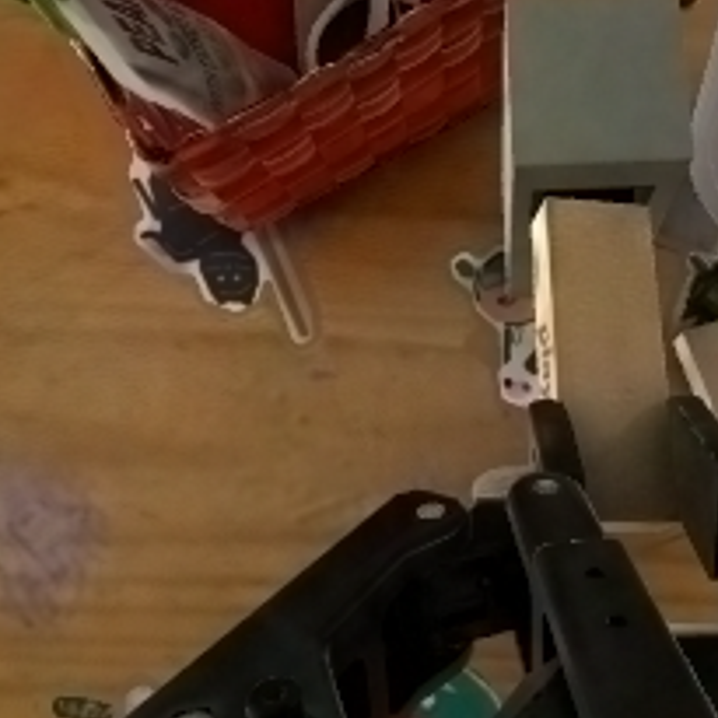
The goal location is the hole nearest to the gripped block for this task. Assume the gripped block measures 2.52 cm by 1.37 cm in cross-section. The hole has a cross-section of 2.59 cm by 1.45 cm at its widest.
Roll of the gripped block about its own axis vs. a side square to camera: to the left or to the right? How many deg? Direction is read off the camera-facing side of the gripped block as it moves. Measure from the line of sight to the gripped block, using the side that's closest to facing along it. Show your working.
Across its leading end, its midline runs from (537, 211) to (638, 219)
Square to the camera, that would run from (536, 221) to (642, 210)
So it's rolled about 20° to the right
=> right, 20°
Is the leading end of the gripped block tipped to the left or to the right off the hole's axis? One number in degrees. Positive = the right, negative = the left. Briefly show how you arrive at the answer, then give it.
Leading end at (588, 215)
50 mm back along its center line: (604, 415)
If it were straight, that would be at (602, 422)
The difference has a component of 1.9 px to the right
At about 4.55 px/mm, that's 1.9 / 4.55 = 0.4 mm
Its tail end leans asin(0.4 / 50) = 0° that way
=> 0
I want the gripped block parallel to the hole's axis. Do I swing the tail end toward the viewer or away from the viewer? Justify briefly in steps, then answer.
If it were straight, the gripped block would be seen about 67° from end-on
It's seen about 59° from end-on
Its tail end leans 67 - 59 = 8° toward the viewer, so its leading end points away from the viewer
=> away
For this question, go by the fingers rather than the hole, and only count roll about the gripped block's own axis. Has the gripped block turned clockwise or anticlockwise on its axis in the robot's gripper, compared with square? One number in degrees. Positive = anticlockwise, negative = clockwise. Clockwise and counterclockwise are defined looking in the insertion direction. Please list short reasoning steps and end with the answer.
Across its leading end, its midline runs from (537, 211) to (638, 219)
Square in the fingers, that would run from (536, 216) to (640, 215)
So it's rolled about 10° clockwise
=> -10
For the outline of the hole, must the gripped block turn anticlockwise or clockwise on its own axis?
anticlockwise
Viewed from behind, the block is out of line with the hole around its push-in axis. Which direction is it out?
Clockwise
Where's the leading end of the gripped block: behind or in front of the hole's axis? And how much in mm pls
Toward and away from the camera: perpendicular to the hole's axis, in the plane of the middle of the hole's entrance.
Hard to tell from this view: somewhere between 23.0 mm in front and 13.0 mm in front. A closer look or another angle would help.
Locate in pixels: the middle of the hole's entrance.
(590, 202)
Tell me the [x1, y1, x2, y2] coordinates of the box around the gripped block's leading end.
[530, 195, 649, 234]
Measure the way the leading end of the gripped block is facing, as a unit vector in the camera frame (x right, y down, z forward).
[-0.02, -0.94, 0.34]
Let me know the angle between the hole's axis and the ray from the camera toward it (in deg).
66°
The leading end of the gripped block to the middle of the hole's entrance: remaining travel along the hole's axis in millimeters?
10.2 mm
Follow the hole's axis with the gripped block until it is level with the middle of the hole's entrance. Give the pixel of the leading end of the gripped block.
(586, 176)
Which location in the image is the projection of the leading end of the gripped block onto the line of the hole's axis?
(592, 238)
